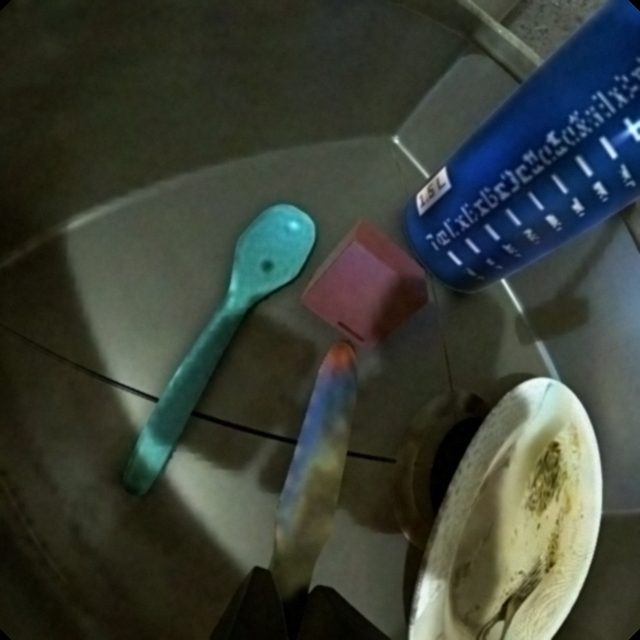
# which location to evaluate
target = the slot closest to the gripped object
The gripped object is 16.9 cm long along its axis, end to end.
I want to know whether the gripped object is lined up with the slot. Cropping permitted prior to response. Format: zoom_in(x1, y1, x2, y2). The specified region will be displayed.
zoom_in(260, 260, 440, 440)
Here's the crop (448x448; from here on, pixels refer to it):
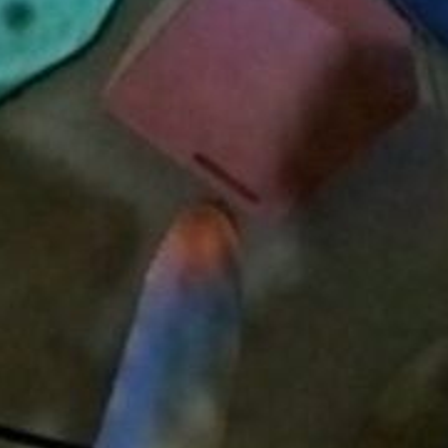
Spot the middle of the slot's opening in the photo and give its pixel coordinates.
[226, 178]
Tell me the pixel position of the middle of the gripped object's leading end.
[217, 209]
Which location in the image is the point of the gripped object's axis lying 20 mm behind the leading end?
[197, 292]
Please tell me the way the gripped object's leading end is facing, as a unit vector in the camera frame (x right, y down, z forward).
[0.21, -0.57, 0.79]
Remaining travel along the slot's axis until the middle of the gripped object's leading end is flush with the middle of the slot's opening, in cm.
1.27 cm
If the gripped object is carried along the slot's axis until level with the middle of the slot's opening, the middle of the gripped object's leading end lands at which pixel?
[228, 166]
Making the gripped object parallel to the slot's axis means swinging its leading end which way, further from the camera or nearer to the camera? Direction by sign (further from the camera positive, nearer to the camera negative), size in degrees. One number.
0
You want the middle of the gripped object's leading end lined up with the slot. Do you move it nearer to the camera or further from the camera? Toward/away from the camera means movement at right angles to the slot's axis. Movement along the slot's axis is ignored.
further
